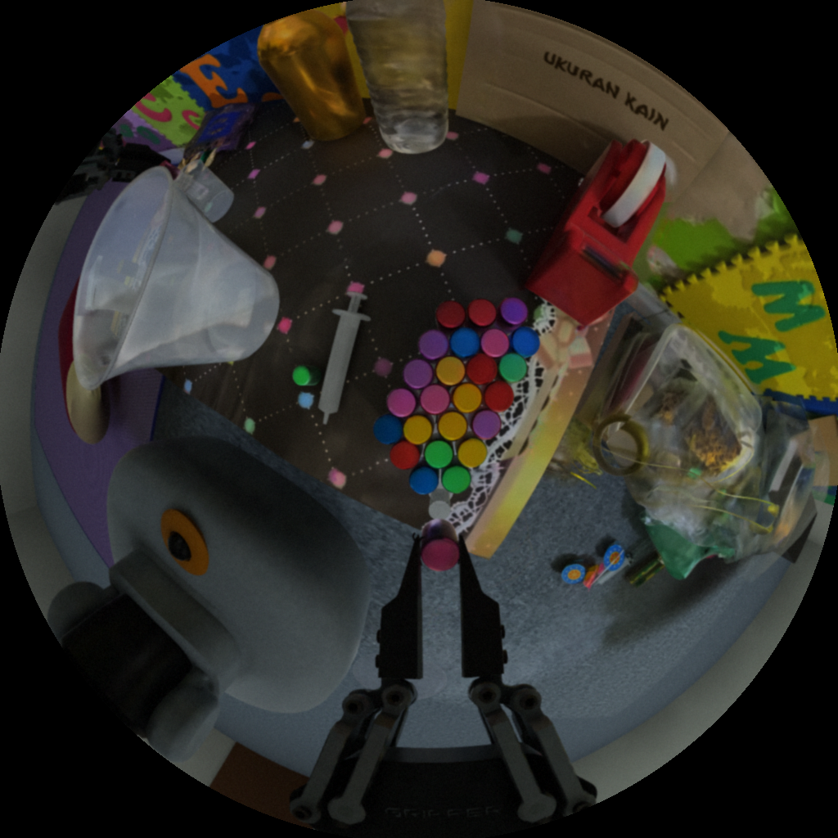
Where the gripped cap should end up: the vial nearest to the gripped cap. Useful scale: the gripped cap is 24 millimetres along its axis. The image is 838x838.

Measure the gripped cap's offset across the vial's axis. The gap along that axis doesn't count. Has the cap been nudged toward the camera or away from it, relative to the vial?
Away from it

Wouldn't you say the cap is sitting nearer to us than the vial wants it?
No

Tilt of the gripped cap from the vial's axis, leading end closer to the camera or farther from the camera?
farther

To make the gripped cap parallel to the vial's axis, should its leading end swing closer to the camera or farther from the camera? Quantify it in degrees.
closer, 6 deg

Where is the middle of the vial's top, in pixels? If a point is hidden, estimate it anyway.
(439, 510)

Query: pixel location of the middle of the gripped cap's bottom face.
(438, 534)

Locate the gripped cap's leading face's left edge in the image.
(421, 534)

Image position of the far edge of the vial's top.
(439, 520)

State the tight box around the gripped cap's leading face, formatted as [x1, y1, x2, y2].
[421, 518, 455, 549]

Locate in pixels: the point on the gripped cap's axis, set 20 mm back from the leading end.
(440, 551)

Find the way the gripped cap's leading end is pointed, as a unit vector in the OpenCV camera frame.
[0.03, 0.00, 1.00]

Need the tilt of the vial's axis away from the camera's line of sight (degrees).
24 deg

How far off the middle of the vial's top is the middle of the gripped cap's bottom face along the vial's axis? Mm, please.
25.4 mm

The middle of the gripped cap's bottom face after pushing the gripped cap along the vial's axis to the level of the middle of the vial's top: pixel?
(439, 513)

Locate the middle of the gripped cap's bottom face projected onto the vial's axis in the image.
(438, 531)

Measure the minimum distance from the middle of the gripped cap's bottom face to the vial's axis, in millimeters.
1.7 mm
